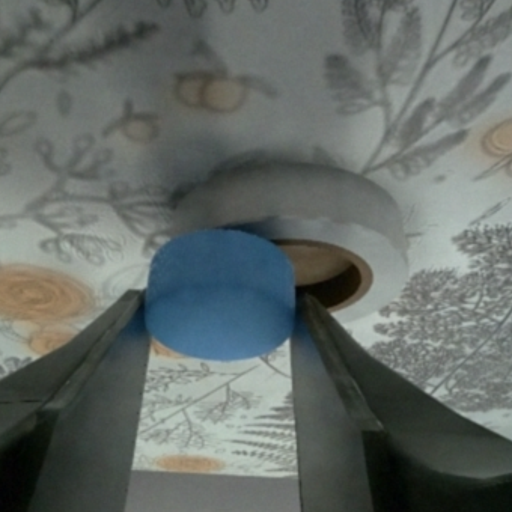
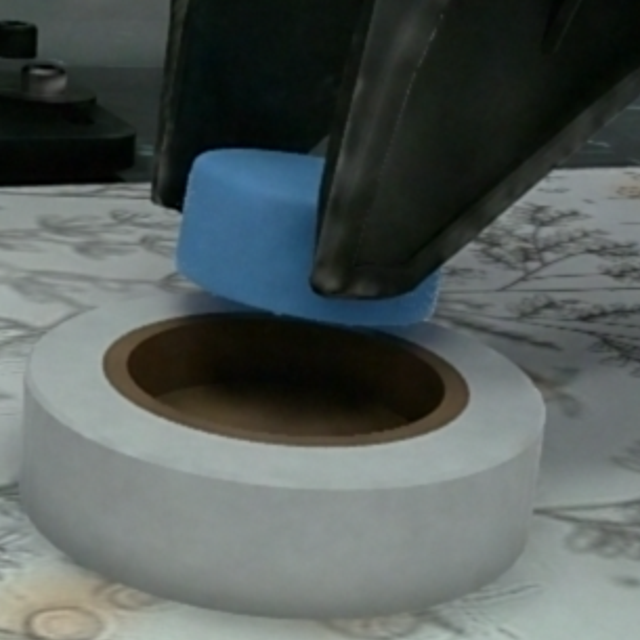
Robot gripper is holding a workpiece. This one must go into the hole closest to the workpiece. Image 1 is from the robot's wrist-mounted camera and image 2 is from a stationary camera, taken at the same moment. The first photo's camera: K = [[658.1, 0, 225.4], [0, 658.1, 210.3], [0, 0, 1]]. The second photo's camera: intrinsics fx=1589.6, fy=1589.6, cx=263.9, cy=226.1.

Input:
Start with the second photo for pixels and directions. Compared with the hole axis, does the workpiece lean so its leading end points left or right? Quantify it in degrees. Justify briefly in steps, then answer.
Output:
Leading end at [303, 286]
10 mm back along its center line: [318, 208]
If it were straight, that would be at [311, 208]
The difference has a component of 7.2 px right
At about 8.21 px/mm, that's 7.2 / 8.21 = 0.9 mm
Its tail end leans asin(0.9 / 10) = 5° that way, so its leading end points left
So: Left, 5°
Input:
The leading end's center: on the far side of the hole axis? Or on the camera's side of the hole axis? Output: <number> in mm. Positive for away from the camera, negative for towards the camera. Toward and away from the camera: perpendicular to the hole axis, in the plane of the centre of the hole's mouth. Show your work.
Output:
The second photo: leading end at [303, 286], hole at [286, 372]
The first photo: leading end at [221, 273], hole at [286, 283]
Let g be the gap along the axis, d the offset away from the second photo's camera, and s the offset to the right in the second photo
s ≈ 1.1 mm
In the second photo it looks 10.7 mm out along the axis: 0.94 g + 0.35 d = 10.7
In the first photo it looks -14.5 mm across the axis (right is positive): -0.78 d + 0.62 s = -14.5
Solving: g = 4.1 mm, d = 19.5 mm
So: 19.5
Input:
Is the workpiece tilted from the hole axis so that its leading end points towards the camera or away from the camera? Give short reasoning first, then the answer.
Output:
Leading end at [303, 286]
10 mm back along its center line: [318, 208]
If it were straight, that would be at [311, 208]
The difference has a component of 1.5 px away from the camera
At about 2.09 px/mm, that's 1.5 / 2.09 = 0.7 mm
Its tail end leans asin(0.7 / 10) = 4° that way, so its leading end points towards the camera
So: Towards
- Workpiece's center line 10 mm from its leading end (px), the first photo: [219, 311]
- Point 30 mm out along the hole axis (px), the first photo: [290, 406]
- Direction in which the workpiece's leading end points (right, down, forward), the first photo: [0.04, -0.76, 0.65]
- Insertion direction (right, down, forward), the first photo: [0.03, -0.83, 0.56]
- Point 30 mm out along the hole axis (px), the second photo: [310, 110]
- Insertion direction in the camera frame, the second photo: [-0.08, 0.96, 0.27]
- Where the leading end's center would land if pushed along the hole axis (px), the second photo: [300, 317]
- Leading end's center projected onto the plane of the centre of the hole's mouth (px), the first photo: [222, 257]
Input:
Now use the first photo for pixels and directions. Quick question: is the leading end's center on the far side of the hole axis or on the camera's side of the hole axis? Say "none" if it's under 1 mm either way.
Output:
Camera's side
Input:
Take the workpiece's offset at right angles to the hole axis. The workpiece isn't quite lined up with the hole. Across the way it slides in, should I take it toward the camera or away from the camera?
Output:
away
